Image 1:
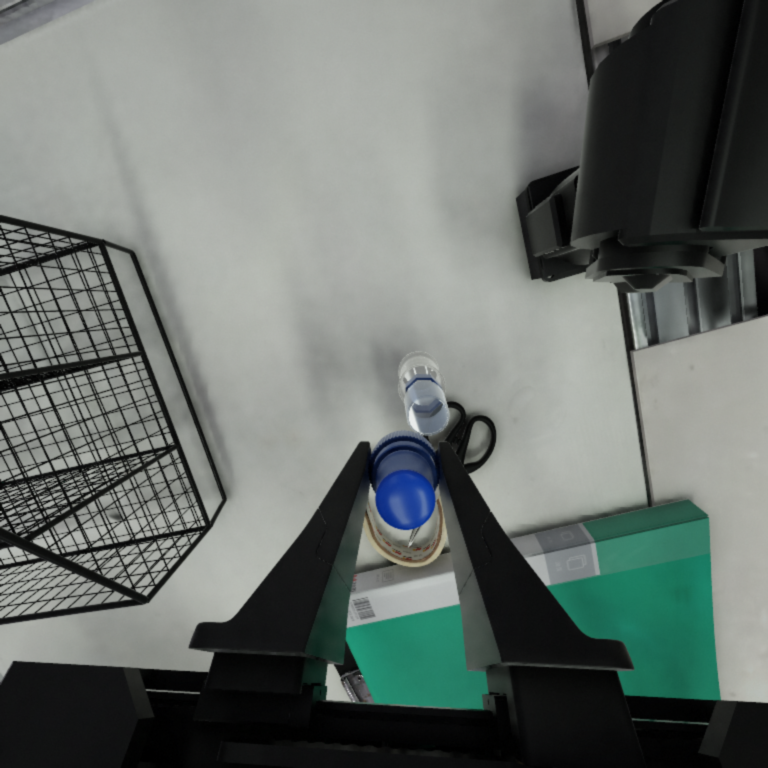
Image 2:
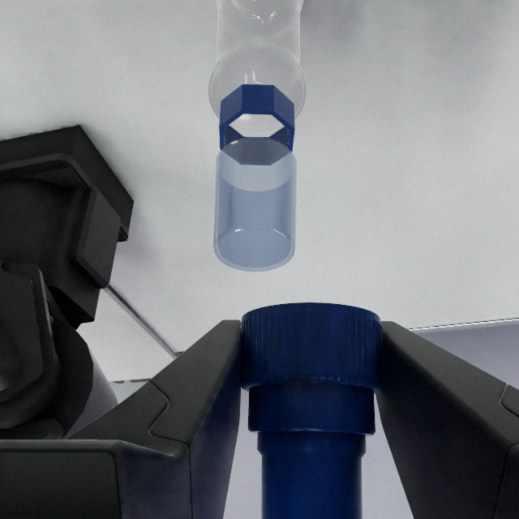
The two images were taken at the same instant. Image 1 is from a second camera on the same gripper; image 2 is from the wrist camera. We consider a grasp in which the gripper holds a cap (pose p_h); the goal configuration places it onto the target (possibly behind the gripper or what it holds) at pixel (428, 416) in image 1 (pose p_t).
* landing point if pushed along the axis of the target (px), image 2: (305, 222)
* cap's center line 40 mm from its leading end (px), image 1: (405, 495)
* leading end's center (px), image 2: (310, 320)
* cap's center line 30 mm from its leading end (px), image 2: (311, 480)
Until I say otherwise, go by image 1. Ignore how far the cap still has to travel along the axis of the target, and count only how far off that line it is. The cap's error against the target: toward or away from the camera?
Away
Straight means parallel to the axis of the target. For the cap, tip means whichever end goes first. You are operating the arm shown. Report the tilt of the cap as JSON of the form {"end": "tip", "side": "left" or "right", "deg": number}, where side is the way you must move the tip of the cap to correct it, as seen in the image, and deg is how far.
{"end": "tip", "side": "right", "deg": 2}
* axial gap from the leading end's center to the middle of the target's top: 25 mm
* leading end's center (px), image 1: (403, 463)
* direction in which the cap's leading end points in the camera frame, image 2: [0.03, -0.94, 0.35]
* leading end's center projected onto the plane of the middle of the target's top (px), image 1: (403, 440)
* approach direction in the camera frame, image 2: [0.01, -0.84, 0.55]
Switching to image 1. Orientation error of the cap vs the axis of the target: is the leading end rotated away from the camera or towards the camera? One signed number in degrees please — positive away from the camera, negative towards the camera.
12
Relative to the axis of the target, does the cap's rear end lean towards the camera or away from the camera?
towards
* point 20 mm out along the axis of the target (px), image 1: (431, 431)
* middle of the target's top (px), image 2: (254, 251)
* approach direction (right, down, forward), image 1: [0.06, -0.22, 0.97]
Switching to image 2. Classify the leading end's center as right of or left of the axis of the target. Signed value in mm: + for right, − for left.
12
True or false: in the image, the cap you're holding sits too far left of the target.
False
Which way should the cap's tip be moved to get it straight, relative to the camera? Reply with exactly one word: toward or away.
away
